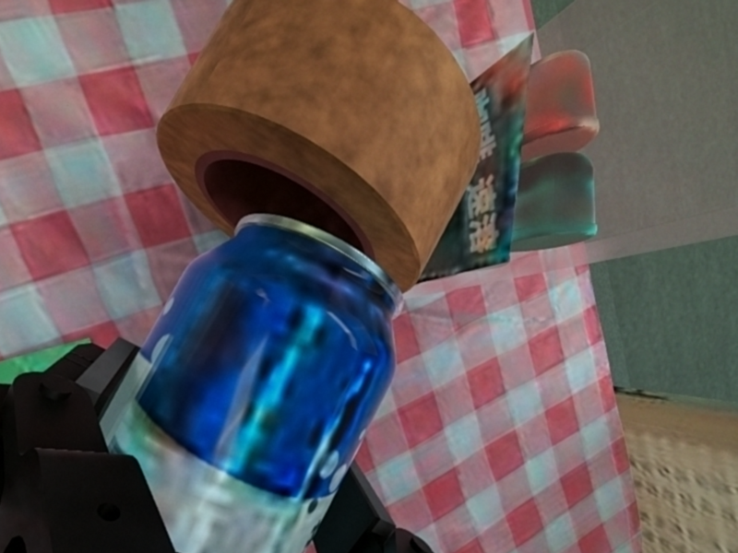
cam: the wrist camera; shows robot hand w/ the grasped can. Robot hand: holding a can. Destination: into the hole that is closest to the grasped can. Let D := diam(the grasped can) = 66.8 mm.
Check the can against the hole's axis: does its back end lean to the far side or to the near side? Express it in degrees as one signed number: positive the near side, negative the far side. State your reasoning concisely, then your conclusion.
If it were straight, the can would be seen about 71° from end-on
It's seen about 72° from end-on
Its back end leans 72 - 71 = 1° to the far side, so its leading end points to the near side
So: -1
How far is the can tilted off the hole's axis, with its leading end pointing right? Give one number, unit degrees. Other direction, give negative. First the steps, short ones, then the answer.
Leading end at (317,270)
50 mm back along its center line: (238,417)
If it were straight, that would be at (236,416)
The difference has a component of 2.4 px right
At about 3.4 px/mm, that's 2.4 / 3.4 = 0.7 mm
Its back end leans asin(0.7 / 50) = 1° that way, so its leading end points left
So: -1
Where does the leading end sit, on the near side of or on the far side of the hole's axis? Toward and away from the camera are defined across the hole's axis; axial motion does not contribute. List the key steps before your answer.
Leading end at (317,270), hole at (282,227)
Gap along the axis ≈ 18.3 mm
Pushed straight in, it lands at (346,218)
Its miss has a component of 39.1 px to the near side
Scale that way ≈ 1.26 px/mm
Offset = 39.1 / 1.26 = 31.0 mm
So: near side
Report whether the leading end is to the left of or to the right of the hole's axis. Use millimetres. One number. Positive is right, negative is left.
+17.3
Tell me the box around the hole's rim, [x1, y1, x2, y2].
[204, 159, 365, 276]
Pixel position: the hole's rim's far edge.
(273,253)
